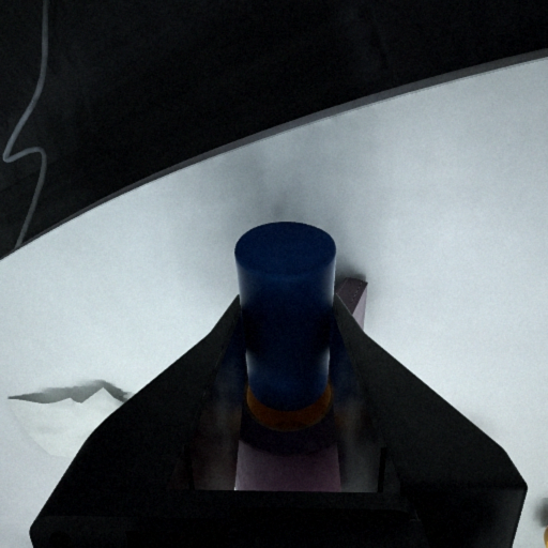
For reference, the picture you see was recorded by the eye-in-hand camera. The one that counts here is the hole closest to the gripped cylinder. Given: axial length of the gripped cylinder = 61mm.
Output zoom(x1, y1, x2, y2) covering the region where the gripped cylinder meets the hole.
zoom(150, 200, 440, 490)
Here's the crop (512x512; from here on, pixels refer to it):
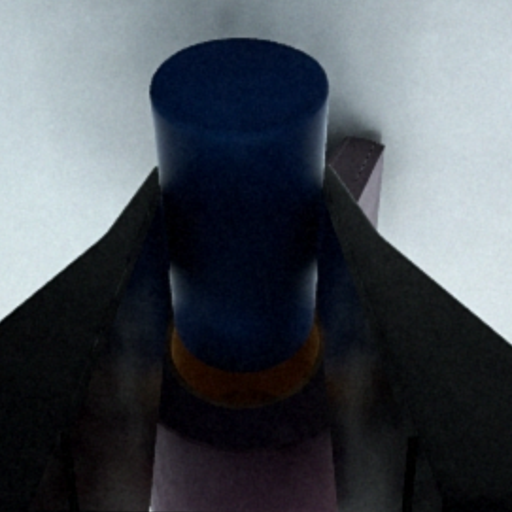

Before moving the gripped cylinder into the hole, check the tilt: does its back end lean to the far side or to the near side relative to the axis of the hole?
Near side

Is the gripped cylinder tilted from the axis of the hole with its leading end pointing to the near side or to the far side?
Far side

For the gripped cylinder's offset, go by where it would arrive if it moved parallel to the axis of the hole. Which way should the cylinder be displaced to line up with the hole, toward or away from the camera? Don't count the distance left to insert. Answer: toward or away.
toward

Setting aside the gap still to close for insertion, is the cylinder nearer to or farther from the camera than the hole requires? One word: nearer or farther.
farther

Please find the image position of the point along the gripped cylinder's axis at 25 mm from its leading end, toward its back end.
(243, 234)

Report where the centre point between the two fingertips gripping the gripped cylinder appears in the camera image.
(248, 193)

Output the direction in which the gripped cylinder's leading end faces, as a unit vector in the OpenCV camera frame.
[0.03, 0.80, 0.60]

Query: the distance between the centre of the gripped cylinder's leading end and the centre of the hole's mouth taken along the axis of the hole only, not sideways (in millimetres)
1.1

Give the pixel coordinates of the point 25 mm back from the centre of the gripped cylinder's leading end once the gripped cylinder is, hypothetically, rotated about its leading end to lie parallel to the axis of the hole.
(240, 228)

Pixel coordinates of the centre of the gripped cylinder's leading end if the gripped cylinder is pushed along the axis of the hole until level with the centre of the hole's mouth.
(244, 319)
